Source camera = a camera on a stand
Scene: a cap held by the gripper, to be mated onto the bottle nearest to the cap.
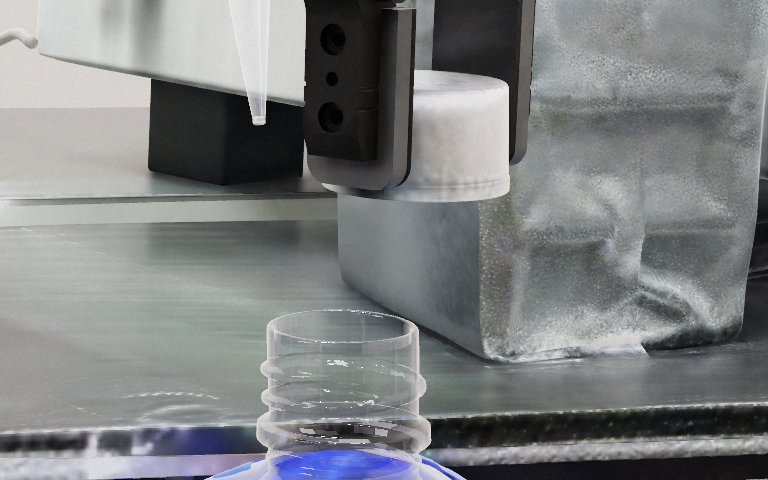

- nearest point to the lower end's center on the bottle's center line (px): [348, 181]
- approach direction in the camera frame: [-0.04, 0.98, 0.18]
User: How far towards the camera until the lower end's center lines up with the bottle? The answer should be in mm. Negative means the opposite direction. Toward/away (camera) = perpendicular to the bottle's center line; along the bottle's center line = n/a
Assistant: -5
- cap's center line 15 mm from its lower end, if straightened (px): [418, 118]
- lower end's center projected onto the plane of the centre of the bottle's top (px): [409, 332]
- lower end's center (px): [415, 187]
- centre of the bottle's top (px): [343, 325]
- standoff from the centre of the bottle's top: 32 mm
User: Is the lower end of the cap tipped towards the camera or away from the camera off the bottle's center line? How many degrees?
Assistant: 0.3° away
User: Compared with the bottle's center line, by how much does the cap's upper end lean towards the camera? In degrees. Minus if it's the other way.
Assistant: 0.3
